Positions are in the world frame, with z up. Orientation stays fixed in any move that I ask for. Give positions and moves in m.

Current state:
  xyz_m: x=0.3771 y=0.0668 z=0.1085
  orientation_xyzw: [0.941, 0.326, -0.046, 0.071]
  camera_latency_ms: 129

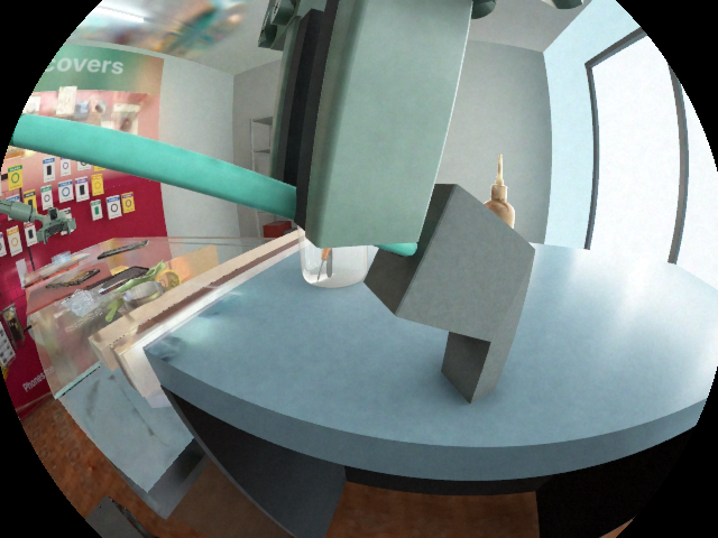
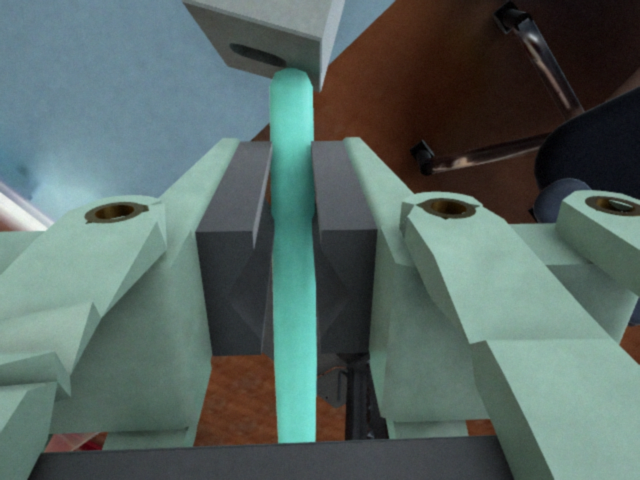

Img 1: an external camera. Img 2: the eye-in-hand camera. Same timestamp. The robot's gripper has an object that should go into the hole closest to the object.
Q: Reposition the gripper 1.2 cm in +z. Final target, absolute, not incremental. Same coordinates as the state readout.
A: x=0.3771 y=0.0668 z=0.1205
